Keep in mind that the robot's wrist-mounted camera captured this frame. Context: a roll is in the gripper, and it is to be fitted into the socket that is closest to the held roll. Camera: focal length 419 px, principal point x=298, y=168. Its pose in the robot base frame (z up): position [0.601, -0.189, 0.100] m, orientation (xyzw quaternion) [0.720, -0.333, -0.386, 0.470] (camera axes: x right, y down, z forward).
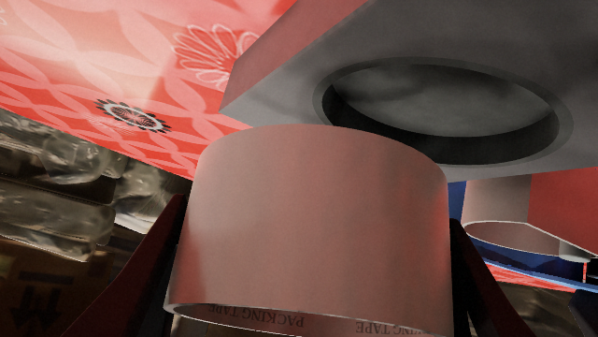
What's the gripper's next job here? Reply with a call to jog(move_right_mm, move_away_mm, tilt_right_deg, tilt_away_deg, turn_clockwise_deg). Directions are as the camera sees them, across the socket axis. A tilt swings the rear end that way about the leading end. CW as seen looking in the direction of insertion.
jog(34.0, 17.4, -9, 9, 0)

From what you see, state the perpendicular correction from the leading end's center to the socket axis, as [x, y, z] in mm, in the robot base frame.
[6.1, -37.7, 0.0]

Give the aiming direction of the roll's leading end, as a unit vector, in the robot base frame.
[-0.21, 0.03, -0.98]

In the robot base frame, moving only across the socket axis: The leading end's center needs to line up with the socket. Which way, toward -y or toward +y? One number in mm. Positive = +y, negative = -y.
-37.7

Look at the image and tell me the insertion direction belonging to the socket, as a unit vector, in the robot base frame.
[0.00, 0.00, -1.00]

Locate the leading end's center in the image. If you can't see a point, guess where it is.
x=319, y=188

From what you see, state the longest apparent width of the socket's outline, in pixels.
239 px

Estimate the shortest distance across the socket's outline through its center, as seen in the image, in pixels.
98 px

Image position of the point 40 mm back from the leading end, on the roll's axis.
x=307, y=310

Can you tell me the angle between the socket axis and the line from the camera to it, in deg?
66°

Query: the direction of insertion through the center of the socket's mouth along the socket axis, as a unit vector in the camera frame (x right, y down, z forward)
[0.24, -0.93, 0.26]

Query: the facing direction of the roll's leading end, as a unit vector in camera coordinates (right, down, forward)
[0.11, -0.90, 0.43]

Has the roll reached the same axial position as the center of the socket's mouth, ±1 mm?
No

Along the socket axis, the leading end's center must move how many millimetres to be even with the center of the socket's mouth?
38.1 mm

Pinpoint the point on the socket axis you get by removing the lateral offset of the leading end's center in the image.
x=412, y=219

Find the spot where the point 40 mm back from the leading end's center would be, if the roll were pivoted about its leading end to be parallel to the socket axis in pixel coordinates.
x=290, y=308

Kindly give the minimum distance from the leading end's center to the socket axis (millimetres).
38.2 mm
